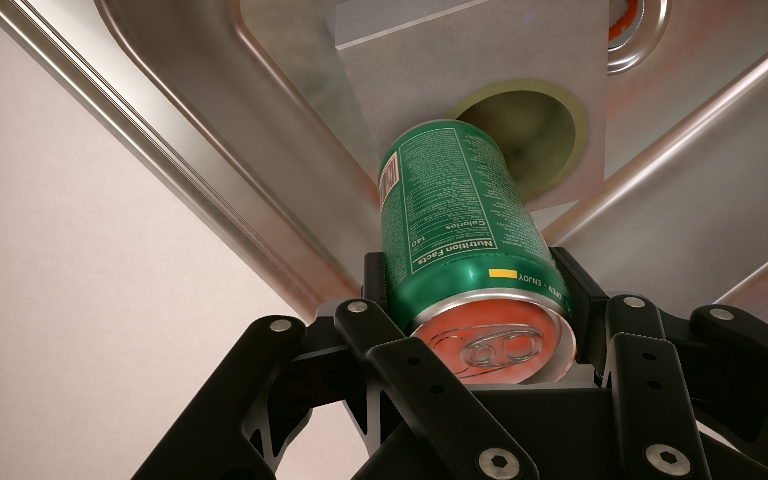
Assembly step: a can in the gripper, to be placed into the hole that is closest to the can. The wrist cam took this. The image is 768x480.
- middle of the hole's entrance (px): (506, 151)
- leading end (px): (439, 172)
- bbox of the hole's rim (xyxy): [438, 90, 575, 201]
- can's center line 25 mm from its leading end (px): (447, 204)
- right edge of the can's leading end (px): (497, 154)
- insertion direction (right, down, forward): [-0.05, -0.73, 0.68]
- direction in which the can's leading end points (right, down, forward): [-0.04, -0.62, 0.79]
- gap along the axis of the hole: 7.2 mm
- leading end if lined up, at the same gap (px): (509, 161)
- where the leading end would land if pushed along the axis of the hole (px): (437, 162)
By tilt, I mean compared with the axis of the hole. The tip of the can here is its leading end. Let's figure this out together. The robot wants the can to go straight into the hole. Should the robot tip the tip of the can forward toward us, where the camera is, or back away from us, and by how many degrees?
Forward toward us, 9 degrees.
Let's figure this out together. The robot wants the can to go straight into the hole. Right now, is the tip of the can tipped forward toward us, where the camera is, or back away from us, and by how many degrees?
Back away from us, 9 degrees.
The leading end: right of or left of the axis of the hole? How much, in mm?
left, 30.2 mm
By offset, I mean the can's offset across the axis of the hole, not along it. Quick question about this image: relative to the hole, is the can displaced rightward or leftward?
It's displaced leftward.
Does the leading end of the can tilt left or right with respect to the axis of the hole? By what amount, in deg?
left, 2°
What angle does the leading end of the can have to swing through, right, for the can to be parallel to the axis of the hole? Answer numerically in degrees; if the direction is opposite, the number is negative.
+2
